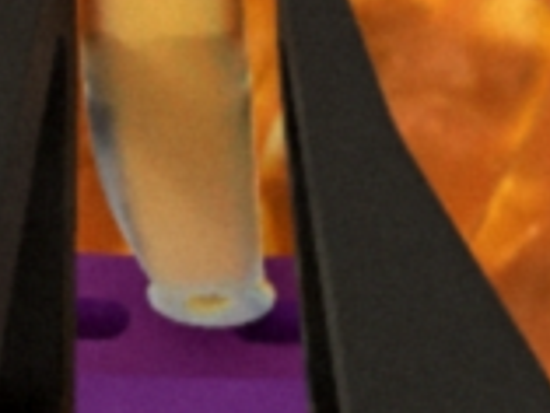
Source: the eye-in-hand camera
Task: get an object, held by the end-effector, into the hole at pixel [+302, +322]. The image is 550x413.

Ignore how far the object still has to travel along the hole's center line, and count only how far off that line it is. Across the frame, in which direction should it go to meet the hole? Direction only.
right
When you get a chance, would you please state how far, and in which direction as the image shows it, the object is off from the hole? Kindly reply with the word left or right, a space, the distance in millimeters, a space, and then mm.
left 15.9 mm
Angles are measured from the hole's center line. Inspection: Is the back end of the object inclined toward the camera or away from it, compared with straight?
The back end is inclined 8.7° toward the camera.
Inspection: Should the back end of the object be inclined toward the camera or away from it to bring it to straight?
The back end should be inclined 8.7° away from the camera.
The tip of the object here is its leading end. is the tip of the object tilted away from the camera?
yes
